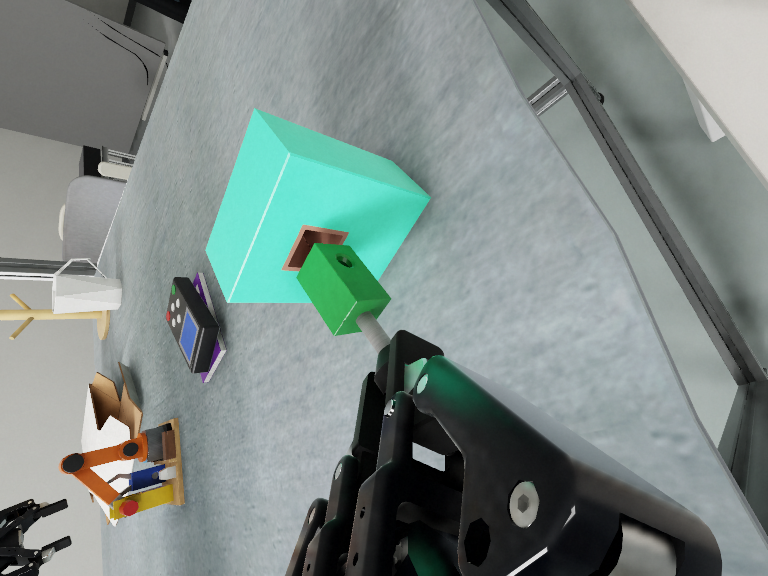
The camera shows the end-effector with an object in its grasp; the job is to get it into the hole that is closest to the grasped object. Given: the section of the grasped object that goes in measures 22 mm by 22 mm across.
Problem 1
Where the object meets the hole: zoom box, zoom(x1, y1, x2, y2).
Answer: zoom(230, 190, 420, 380)
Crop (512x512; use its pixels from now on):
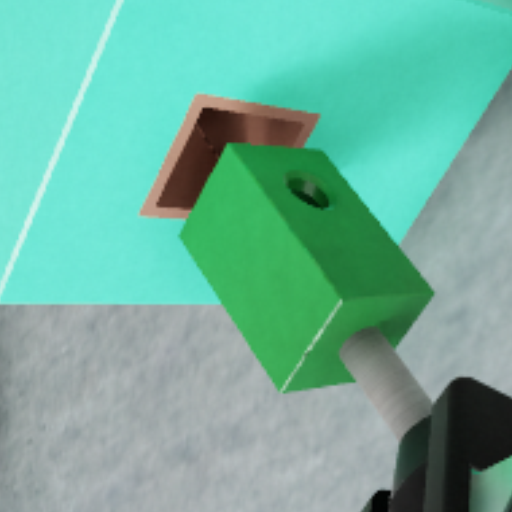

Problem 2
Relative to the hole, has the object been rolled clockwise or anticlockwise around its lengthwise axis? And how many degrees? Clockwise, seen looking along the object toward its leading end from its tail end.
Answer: 0°

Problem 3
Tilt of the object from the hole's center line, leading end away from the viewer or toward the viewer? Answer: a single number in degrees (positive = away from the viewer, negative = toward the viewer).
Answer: -5

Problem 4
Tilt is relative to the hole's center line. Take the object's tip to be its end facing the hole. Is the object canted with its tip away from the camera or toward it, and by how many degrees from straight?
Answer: Tip toward the camera, 5°

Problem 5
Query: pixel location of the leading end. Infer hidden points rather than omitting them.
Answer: (250, 191)

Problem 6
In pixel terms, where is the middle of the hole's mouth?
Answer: (231, 164)

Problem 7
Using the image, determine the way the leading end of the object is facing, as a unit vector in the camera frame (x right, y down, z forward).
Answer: [-0.55, -0.69, 0.47]

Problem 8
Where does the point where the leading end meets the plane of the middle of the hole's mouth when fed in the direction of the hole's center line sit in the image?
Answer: (231, 163)

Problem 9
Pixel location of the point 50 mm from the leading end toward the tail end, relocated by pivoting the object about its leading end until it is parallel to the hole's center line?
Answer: (385, 393)

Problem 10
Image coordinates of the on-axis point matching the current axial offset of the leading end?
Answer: (250, 193)
